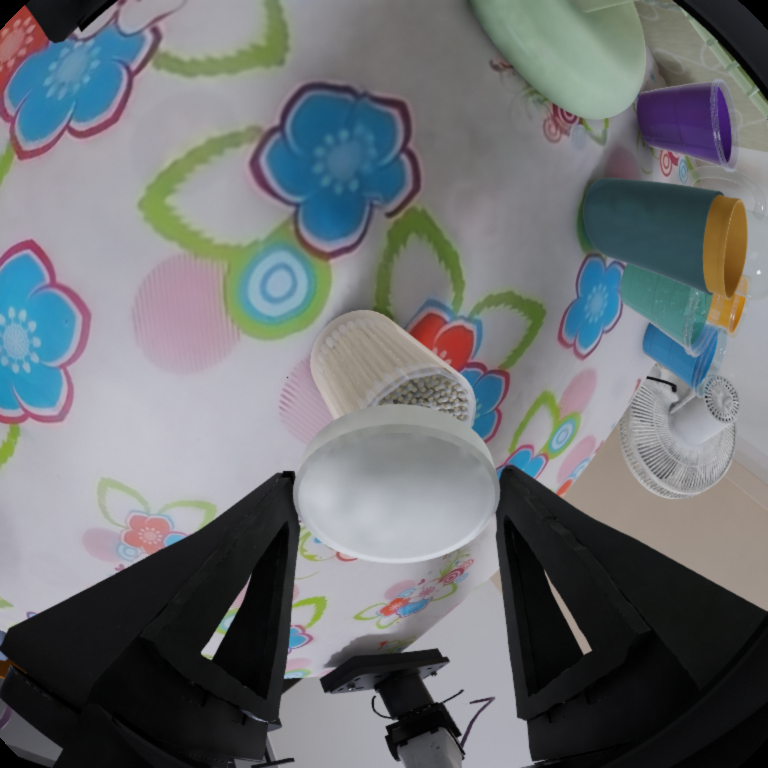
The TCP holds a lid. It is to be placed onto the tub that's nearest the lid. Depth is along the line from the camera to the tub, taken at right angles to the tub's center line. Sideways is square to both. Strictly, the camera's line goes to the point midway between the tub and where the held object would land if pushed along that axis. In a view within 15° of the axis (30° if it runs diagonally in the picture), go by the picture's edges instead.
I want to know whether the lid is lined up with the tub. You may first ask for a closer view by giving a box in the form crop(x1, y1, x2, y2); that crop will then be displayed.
crop(100, 200, 550, 650)
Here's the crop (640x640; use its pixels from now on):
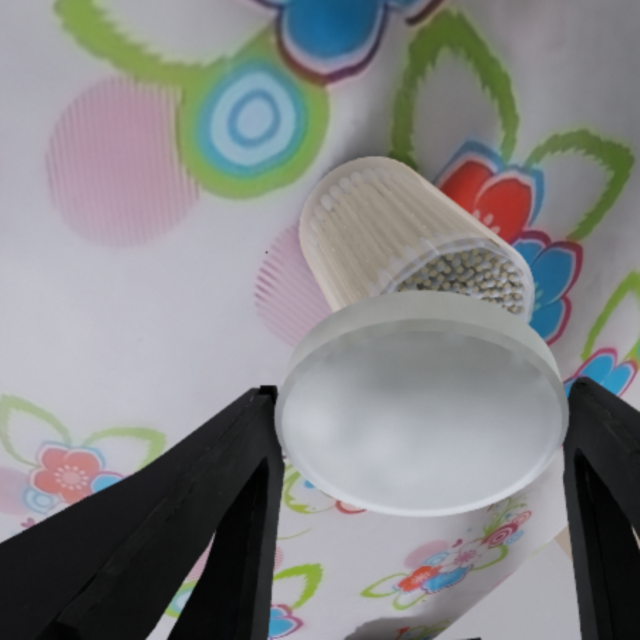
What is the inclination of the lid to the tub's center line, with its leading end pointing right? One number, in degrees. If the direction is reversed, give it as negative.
21
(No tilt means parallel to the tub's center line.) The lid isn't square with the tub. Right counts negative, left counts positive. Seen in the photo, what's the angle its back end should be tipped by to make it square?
-21°
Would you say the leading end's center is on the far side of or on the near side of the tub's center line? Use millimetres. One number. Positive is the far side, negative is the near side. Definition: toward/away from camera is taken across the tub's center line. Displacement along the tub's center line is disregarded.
-20
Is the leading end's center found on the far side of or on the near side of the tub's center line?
near side
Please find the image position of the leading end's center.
(422, 407)
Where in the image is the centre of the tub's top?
(454, 328)
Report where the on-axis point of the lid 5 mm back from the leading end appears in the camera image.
(423, 426)
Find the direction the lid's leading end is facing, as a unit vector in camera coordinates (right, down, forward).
[0.01, -0.49, 0.87]
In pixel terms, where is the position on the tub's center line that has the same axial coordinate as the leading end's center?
(519, 404)
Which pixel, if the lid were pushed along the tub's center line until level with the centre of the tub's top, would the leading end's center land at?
(367, 321)
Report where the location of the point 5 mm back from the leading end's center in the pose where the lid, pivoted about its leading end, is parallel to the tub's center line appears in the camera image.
(433, 424)
